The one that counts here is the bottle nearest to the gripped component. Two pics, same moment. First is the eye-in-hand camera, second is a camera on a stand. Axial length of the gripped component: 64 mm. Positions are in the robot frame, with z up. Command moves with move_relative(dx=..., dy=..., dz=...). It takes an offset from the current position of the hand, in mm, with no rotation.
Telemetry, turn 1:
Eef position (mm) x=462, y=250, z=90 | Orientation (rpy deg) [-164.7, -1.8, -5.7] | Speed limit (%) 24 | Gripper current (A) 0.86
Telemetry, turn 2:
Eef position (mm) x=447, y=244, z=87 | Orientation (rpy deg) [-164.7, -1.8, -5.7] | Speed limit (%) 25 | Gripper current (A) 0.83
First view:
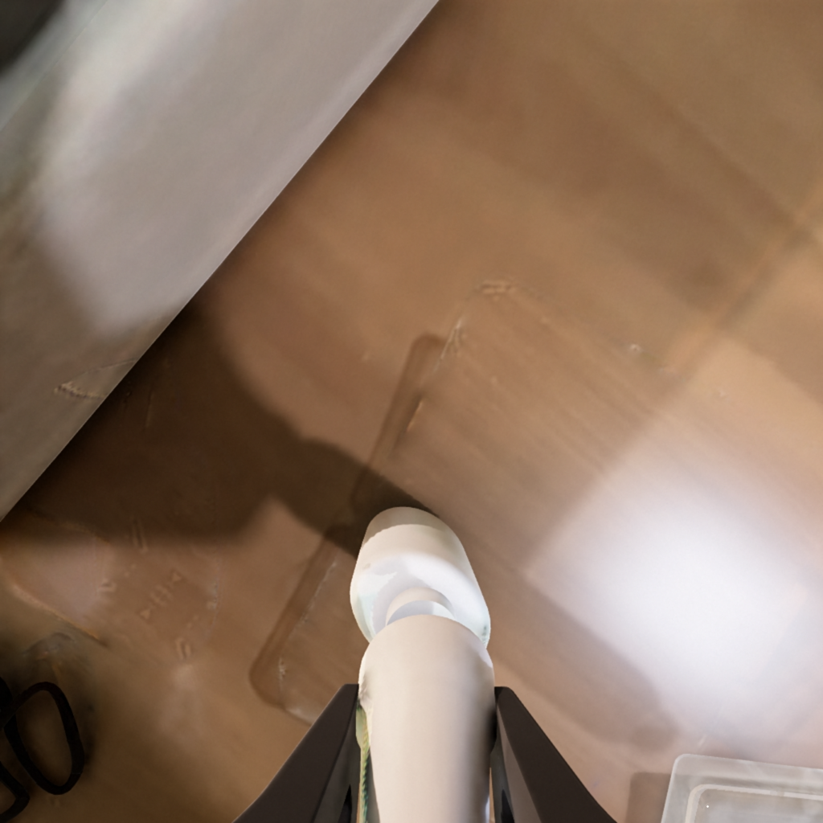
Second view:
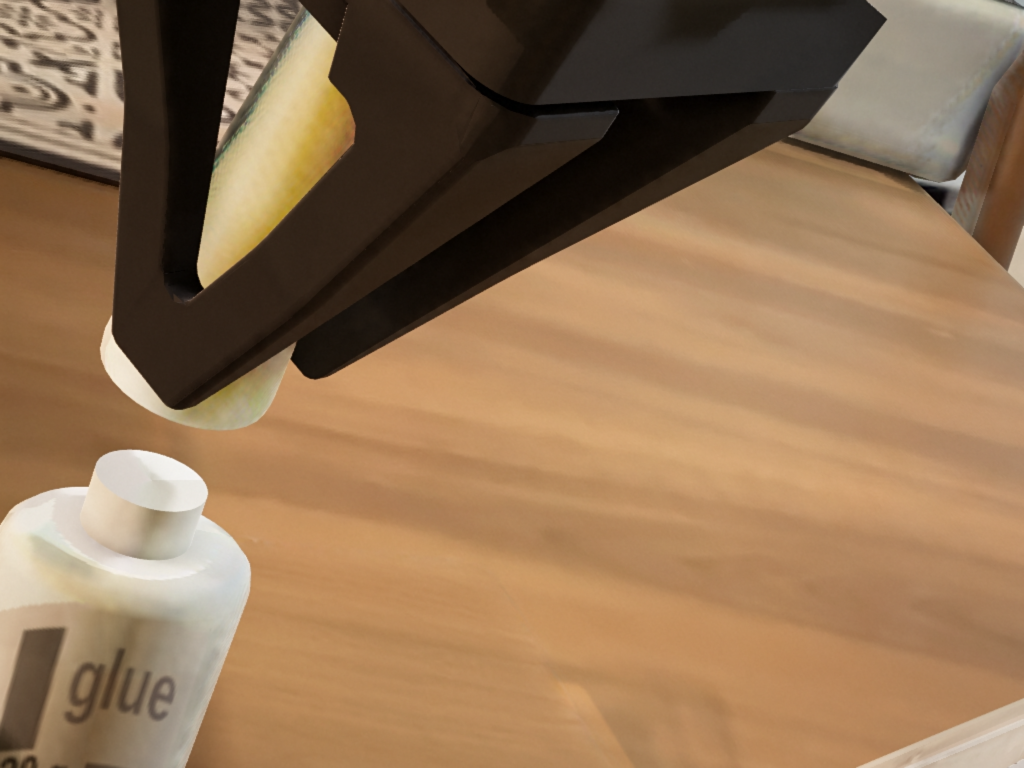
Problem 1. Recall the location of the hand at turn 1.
x=462, y=250, z=90
